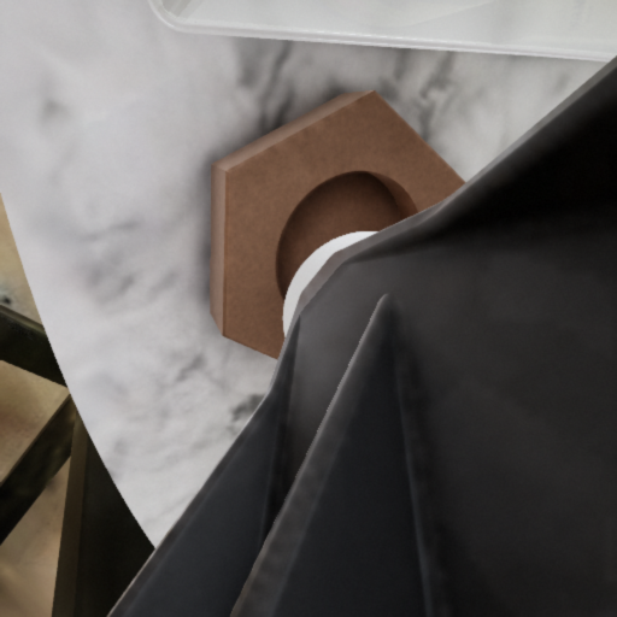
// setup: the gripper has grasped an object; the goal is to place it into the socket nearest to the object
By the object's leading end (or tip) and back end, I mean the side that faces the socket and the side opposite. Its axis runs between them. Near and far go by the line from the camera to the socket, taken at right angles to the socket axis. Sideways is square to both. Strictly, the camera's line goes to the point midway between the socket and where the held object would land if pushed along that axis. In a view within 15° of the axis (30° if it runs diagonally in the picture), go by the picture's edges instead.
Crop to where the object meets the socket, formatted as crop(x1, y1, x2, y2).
crop(160, 50, 530, 420)
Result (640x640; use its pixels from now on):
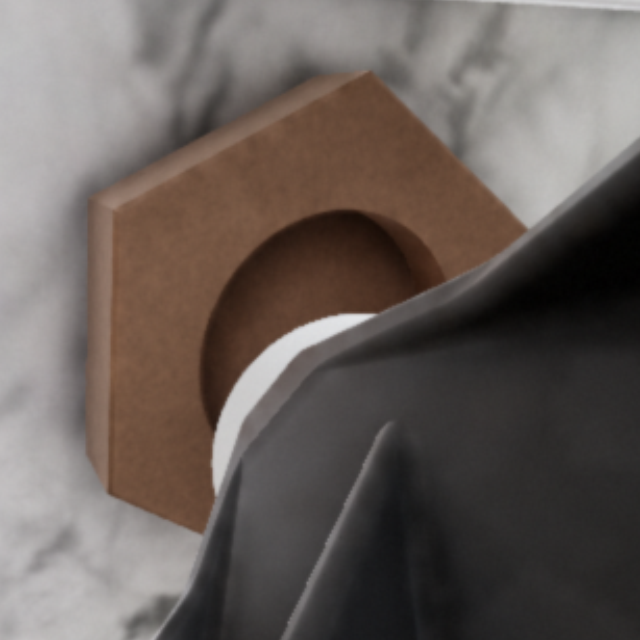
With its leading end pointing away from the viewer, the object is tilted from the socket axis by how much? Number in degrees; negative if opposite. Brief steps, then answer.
Leading end at [347, 453]
10 mm back along its center line: [371, 470]
If it were straight, that would be at [381, 479]
The difference has a component of 12.4 px toward the viewer
At about 5.27 px/mm, that's 12.4 / 5.27 = 2.4 mm
Its back end leans asin(2.4 / 10) = 14° that way, so its leading end points away from the viewer
=> 14
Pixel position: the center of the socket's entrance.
[334, 357]
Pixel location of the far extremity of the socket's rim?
[422, 420]
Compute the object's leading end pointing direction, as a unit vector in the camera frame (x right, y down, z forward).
[-0.23, -0.23, 0.94]
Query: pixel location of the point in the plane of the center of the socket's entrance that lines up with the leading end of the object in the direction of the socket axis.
[299, 417]
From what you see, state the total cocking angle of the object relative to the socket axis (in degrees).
14°
